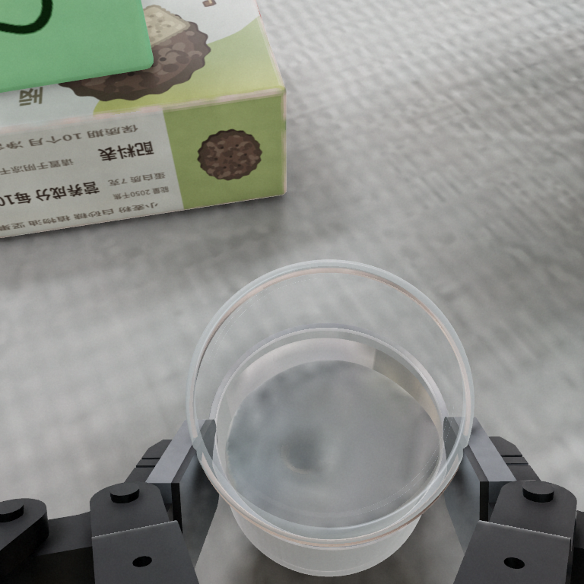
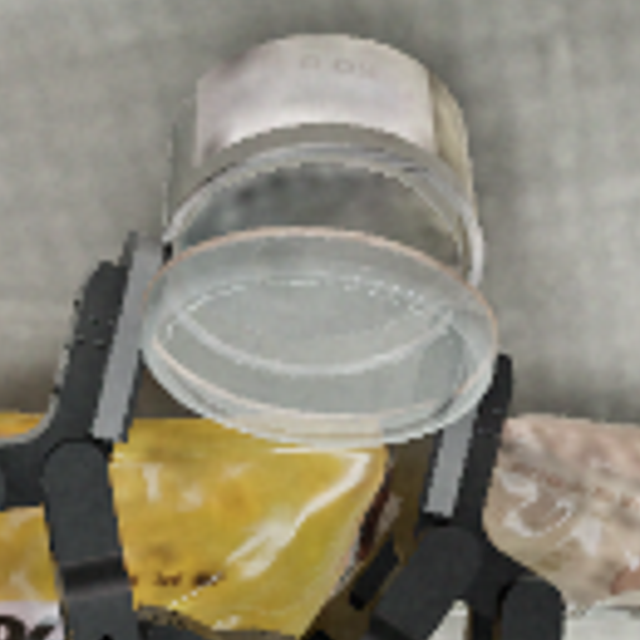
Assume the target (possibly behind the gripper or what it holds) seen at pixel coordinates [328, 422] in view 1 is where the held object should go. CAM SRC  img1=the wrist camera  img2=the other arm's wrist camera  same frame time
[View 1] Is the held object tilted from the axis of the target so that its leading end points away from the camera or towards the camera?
Away

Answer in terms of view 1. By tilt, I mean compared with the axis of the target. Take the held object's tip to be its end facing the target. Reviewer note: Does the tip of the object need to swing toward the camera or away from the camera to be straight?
The tip needs to swing 13° toward the camera.

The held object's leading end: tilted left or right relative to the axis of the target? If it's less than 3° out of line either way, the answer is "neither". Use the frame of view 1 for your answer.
neither

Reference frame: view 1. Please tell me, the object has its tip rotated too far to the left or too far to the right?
Too far to the right.
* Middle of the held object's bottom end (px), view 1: (327, 395)
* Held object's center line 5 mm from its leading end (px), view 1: (327, 389)
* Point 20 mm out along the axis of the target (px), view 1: (331, 382)
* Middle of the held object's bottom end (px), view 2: (318, 327)
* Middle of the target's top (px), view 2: (319, 269)
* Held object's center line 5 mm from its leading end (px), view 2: (315, 351)
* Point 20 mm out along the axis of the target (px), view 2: (322, 350)
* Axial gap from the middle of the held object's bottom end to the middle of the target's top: 14 mm
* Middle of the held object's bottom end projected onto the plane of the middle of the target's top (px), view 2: (316, 270)
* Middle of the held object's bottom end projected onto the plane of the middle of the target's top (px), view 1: (326, 423)

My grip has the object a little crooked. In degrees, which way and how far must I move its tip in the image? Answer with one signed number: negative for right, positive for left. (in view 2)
7°

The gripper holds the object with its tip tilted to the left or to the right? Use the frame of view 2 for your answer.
The tip is tilted to the right.
